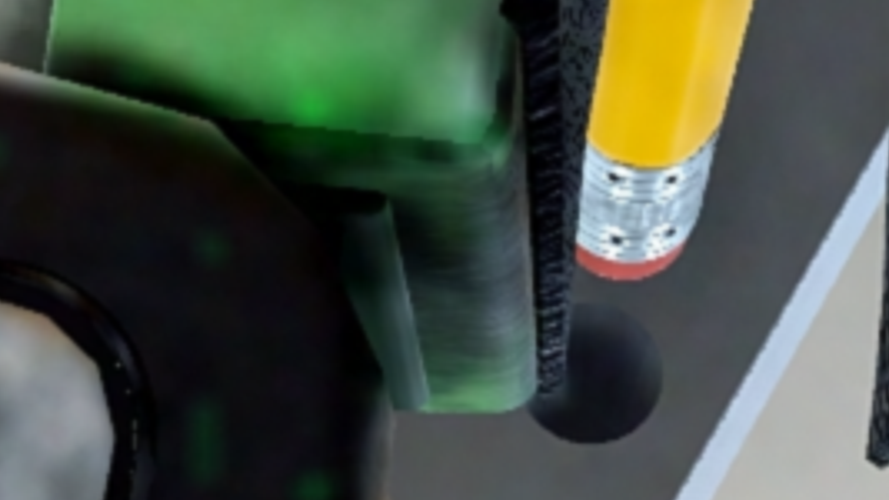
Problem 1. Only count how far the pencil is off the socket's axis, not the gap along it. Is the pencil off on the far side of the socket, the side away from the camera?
Yes
